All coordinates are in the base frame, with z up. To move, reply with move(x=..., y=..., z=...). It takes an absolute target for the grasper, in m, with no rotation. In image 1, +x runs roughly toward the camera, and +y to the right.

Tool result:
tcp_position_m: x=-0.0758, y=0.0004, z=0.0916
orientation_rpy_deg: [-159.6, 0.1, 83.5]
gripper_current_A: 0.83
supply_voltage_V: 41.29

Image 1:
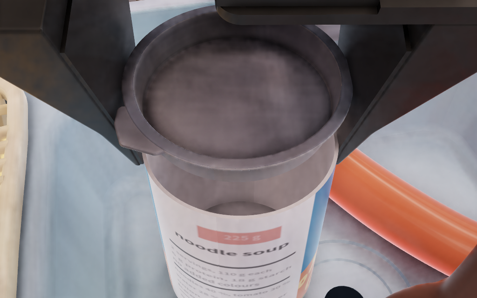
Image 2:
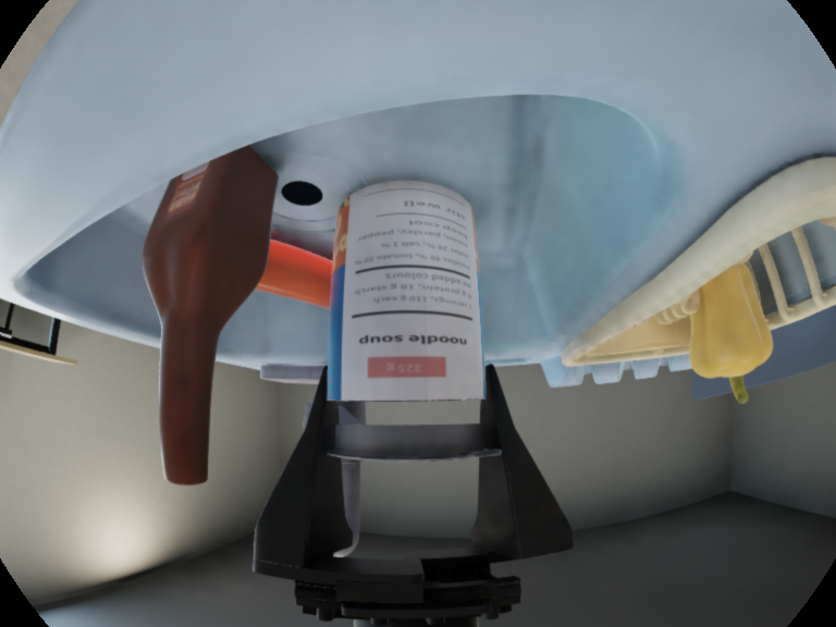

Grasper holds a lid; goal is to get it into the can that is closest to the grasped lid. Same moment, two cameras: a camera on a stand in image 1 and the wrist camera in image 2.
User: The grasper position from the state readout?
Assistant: x=-0.0758, y=0.0004, z=0.0916
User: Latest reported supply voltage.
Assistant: 41.29 V
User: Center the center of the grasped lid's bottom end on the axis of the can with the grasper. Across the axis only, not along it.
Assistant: move(x=-0.0707, y=0.0006, z=0.0916)
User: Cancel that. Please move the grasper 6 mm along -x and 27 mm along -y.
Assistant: move(x=-0.0818, y=-0.0266, z=0.0916)
